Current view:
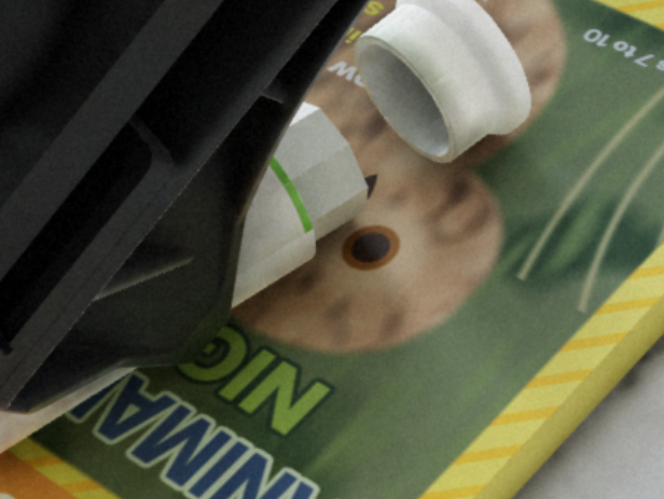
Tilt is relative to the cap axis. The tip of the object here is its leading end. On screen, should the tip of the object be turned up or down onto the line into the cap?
up
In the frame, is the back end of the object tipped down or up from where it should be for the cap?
up
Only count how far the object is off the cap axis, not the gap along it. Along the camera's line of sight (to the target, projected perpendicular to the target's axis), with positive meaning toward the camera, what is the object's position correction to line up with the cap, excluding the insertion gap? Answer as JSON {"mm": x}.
{"mm": 5}
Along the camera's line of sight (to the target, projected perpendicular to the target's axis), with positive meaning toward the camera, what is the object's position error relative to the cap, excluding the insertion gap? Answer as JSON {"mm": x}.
{"mm": -5}
